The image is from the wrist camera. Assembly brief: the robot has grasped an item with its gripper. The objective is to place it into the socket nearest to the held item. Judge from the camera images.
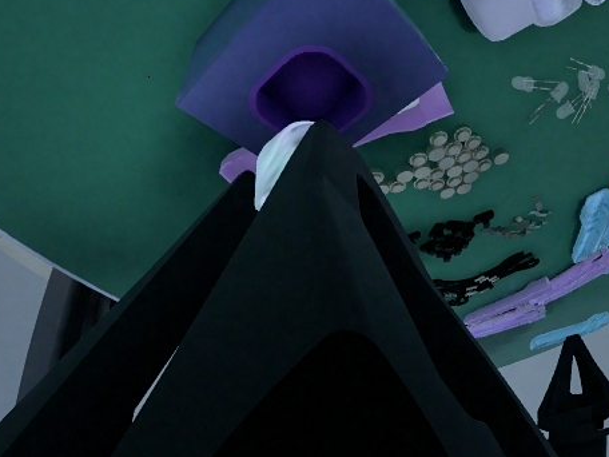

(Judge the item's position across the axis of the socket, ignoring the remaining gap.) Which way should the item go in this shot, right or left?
It should go right.
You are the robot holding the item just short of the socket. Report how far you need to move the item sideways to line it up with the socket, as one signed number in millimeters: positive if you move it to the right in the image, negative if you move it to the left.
+3.3 mm
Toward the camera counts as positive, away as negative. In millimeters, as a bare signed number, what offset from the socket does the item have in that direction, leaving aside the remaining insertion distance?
-9.9
